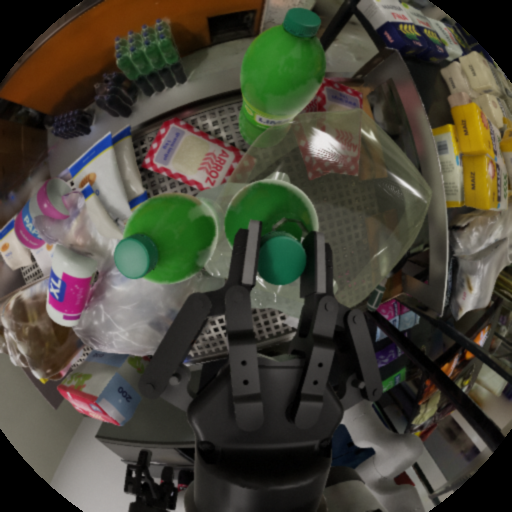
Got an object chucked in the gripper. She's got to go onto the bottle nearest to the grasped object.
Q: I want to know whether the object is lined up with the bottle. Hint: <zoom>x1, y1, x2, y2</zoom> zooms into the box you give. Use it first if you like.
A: <zoom>240, 190, 360, 310</zoom>
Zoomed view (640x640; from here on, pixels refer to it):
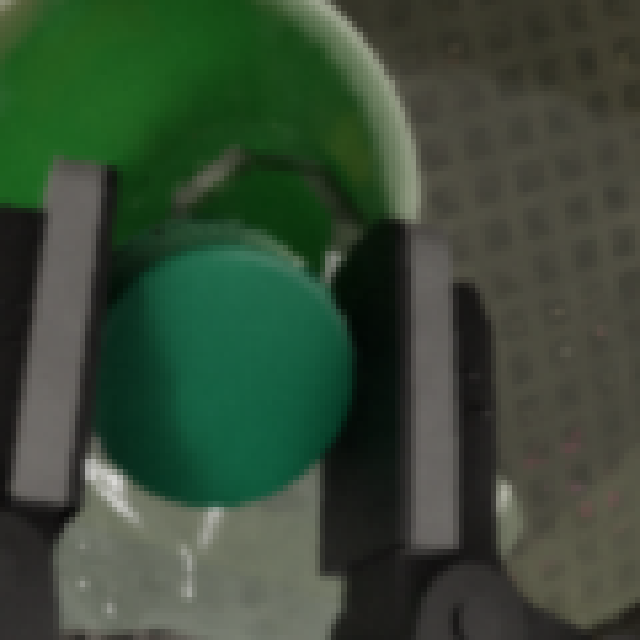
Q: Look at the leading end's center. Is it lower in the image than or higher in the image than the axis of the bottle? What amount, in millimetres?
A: 10.0 mm lower
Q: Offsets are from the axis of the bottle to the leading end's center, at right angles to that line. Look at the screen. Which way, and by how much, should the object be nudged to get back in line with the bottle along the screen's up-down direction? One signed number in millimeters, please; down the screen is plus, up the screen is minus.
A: -10.0 mm
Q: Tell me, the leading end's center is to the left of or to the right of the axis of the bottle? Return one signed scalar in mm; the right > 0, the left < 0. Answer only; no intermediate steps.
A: -10.6
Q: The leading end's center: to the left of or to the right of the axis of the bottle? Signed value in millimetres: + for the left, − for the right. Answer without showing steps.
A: 10.6
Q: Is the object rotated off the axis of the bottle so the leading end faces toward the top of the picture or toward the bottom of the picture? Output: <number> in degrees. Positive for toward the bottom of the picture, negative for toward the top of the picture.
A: -2
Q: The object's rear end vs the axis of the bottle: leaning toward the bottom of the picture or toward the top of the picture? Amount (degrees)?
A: 2 degrees down
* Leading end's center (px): (198, 344)
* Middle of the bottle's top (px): (276, 256)
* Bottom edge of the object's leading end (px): (194, 465)
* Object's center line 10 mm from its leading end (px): (213, 367)
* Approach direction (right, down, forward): [-0.09, -0.23, 0.97]
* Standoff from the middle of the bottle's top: 4.9 mm
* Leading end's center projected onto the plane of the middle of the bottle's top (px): (191, 335)
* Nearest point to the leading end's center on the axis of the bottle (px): (286, 262)
